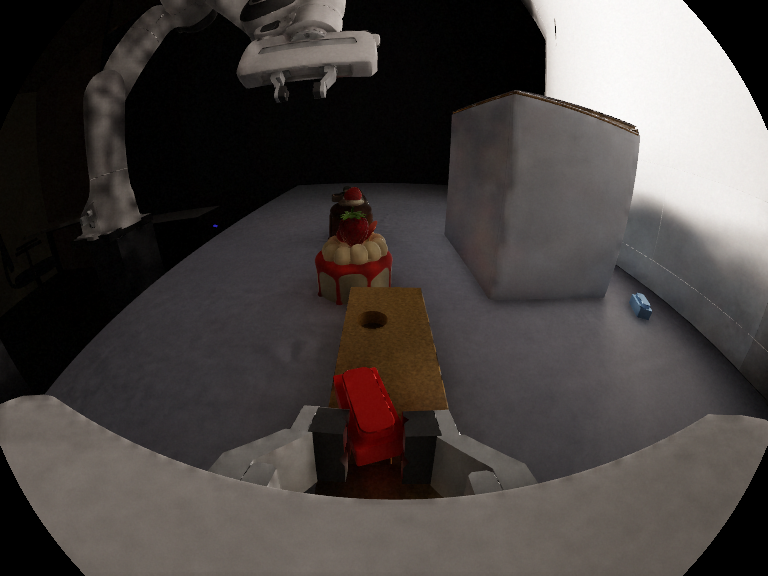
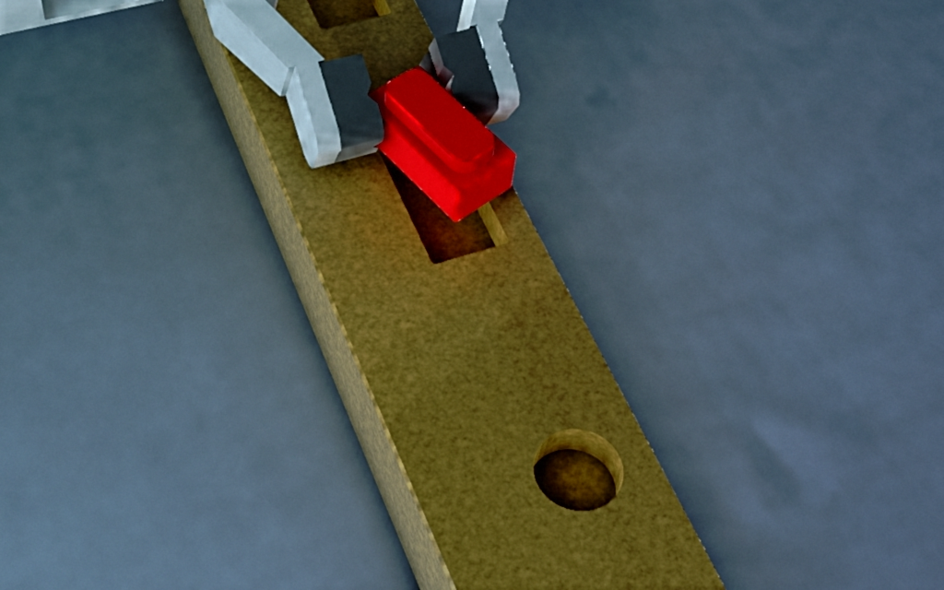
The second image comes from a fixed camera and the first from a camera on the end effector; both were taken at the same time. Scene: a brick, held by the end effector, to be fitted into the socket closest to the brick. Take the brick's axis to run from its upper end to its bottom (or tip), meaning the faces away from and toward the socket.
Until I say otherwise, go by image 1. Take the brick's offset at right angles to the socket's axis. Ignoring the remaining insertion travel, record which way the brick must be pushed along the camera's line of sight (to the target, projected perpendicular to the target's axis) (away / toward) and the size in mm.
Away, 3.9 mm
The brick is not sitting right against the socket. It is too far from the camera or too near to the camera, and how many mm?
Too near to the camera, by 3.9 mm.
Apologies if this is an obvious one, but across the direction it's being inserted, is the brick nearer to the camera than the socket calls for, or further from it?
nearer
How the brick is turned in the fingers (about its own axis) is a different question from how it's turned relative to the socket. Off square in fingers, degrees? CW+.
-20°
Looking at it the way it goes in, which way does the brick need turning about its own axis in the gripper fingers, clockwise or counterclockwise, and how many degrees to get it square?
20° clockwise
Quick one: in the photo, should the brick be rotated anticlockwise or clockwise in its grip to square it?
It should be rotated clockwise in its grip.
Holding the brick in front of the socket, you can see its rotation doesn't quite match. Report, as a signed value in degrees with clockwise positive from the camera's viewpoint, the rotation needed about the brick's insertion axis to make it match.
+19 degrees
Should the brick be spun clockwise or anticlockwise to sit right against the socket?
clockwise
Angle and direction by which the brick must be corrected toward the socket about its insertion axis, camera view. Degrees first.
19° clockwise
